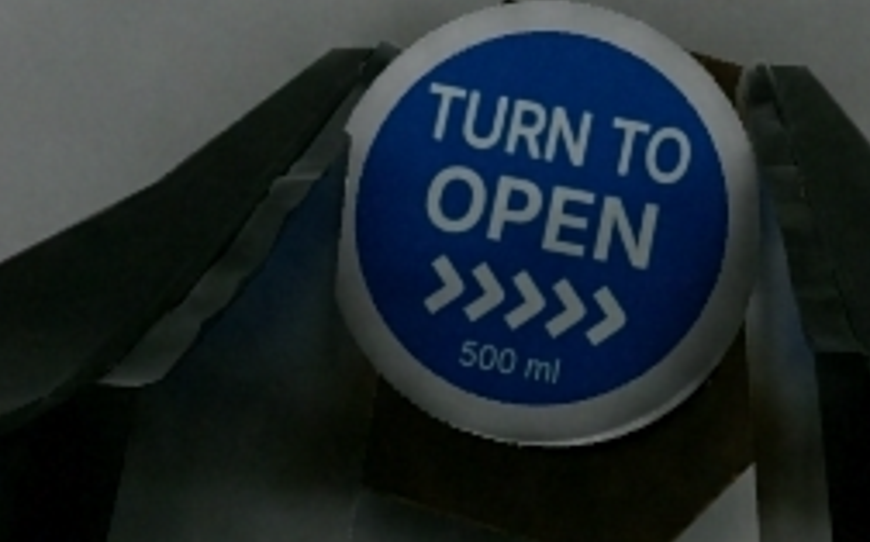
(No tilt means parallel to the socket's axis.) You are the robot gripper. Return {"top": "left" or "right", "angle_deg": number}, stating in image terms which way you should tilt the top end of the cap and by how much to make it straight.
{"top": "right", "angle_deg": 2}
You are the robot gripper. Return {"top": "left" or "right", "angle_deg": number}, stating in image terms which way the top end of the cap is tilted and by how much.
{"top": "left", "angle_deg": 2}
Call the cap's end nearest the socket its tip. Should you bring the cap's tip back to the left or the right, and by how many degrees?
The left, 2°
